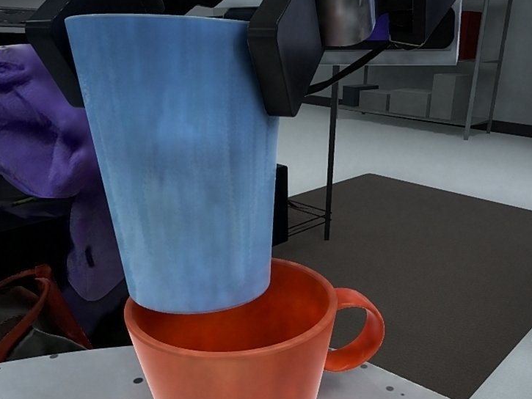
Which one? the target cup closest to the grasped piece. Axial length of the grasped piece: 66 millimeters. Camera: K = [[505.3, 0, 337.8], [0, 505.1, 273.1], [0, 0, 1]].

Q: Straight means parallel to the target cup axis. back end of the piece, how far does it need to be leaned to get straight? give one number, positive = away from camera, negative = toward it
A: -5°

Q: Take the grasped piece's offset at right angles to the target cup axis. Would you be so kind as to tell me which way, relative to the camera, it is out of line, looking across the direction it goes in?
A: Away from the camera

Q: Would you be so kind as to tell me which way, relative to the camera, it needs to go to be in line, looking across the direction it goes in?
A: Toward the camera

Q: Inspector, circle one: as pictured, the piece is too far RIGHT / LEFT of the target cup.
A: Left
